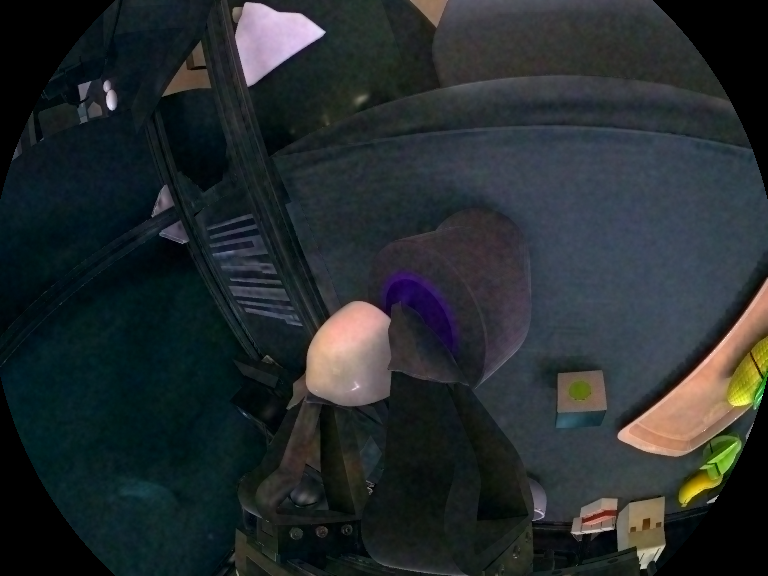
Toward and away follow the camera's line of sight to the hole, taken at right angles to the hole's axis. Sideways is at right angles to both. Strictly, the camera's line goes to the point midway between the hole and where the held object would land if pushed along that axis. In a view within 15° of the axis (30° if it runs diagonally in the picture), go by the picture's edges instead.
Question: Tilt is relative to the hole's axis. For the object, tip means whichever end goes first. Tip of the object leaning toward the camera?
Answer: No
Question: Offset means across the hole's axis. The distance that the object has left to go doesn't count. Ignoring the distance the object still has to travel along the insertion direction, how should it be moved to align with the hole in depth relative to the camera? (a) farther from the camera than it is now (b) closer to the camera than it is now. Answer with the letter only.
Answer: b
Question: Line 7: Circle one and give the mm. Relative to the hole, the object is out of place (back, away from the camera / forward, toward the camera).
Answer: Back, away from the camera, 5 mm
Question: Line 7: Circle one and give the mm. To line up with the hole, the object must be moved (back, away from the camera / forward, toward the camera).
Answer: Forward, toward the camera, 5 mm
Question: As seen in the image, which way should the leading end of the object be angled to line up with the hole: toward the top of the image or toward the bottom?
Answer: bottom
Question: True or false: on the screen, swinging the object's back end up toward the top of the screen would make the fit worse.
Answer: False
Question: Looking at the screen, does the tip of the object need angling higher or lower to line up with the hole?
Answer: Lower
